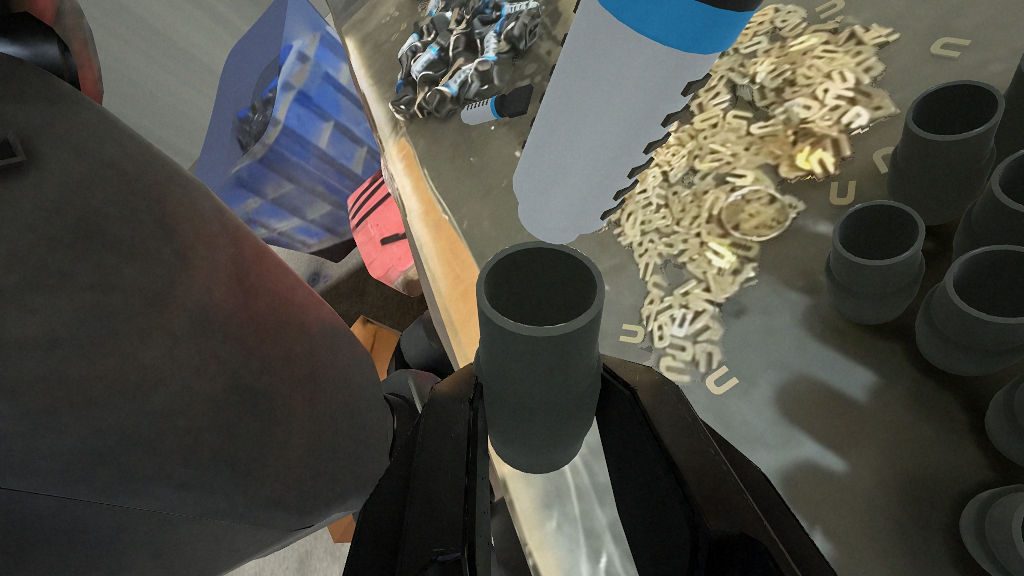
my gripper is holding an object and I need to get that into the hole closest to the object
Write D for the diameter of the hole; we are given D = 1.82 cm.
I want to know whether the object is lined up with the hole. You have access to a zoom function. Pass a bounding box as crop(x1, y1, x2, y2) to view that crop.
crop(400, 0, 870, 470)
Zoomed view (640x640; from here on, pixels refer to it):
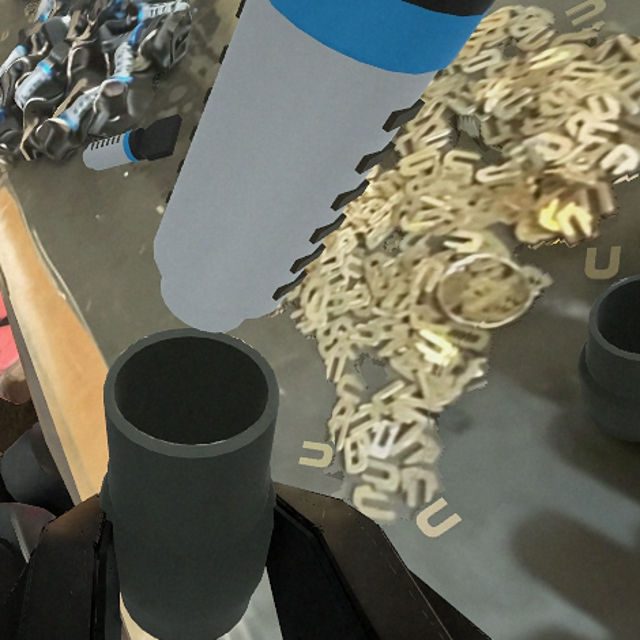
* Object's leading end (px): (204, 296)
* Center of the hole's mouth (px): (191, 383)
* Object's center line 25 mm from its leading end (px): (317, 79)
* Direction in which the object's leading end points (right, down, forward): [-0.28, 0.55, 0.79]
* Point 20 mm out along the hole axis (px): (193, 234)
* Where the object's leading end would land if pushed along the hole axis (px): (202, 369)
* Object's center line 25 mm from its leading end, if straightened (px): (211, 42)
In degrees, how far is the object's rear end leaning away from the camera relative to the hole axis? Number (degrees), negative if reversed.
-9
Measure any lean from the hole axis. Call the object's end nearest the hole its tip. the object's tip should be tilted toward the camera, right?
yes
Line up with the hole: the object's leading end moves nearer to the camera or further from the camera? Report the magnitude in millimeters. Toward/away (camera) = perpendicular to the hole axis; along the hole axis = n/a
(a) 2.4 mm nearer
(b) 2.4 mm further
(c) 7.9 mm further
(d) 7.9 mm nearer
a
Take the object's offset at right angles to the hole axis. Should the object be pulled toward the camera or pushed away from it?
pulled
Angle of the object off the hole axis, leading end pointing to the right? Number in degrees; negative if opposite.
-19
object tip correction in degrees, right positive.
19
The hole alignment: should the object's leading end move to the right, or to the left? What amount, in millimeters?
Left, 1.3 mm
